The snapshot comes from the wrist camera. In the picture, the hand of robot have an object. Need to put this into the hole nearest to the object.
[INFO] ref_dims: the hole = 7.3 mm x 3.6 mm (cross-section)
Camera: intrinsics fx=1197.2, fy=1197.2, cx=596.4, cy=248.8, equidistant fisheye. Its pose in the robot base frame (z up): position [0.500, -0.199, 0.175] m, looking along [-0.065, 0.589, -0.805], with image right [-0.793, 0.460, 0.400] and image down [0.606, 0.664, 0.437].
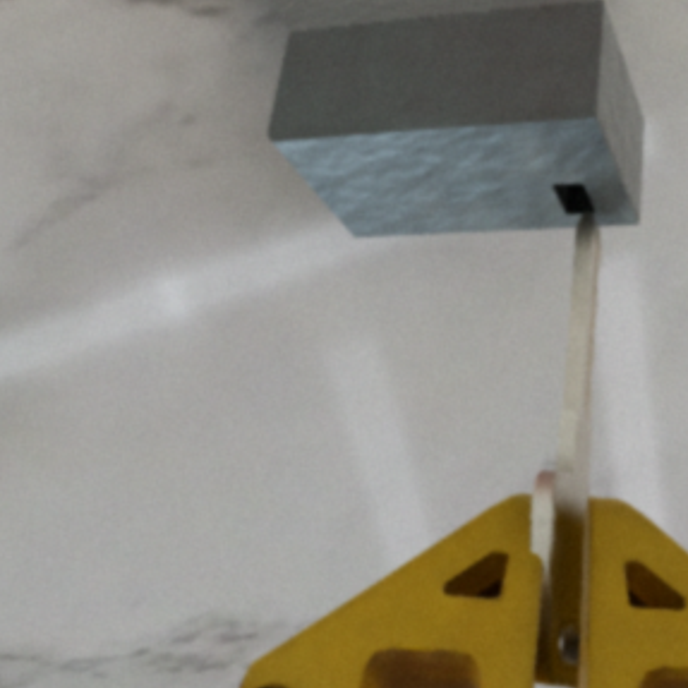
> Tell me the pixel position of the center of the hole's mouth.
(574, 199)

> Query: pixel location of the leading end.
(590, 217)

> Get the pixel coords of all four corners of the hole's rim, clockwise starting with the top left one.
(551, 184), (582, 183), (596, 213), (566, 214)

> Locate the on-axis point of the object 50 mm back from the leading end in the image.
(559, 665)

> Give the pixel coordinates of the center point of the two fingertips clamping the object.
(571, 478)

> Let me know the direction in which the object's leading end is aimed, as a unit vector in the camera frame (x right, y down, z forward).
[0.06, -0.92, 0.38]

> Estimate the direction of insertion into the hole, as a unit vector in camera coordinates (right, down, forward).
[0.05, -0.90, 0.42]

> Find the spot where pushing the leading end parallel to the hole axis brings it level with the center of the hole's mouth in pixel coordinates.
(590, 210)

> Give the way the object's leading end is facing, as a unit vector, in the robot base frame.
[-0.63, -0.36, -0.68]

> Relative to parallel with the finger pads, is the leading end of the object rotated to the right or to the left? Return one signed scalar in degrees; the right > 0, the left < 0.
0

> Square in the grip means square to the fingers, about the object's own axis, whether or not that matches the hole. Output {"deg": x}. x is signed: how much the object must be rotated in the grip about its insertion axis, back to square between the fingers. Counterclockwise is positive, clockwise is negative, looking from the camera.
{"deg": -14}

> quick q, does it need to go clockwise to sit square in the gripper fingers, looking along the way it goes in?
yes

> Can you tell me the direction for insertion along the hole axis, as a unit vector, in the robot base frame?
[-0.62, -0.33, -0.71]

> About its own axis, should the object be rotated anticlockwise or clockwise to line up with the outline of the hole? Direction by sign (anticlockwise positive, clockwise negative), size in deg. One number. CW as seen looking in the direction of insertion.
1

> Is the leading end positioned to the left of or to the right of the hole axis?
right

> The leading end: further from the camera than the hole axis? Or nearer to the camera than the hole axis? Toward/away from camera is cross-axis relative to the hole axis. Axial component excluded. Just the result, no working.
further

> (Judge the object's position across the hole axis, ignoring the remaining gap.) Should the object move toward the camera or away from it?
toward

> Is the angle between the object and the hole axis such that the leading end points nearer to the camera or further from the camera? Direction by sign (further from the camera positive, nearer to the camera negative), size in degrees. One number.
-3

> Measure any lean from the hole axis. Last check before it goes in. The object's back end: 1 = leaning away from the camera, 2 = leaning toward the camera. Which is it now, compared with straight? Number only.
1
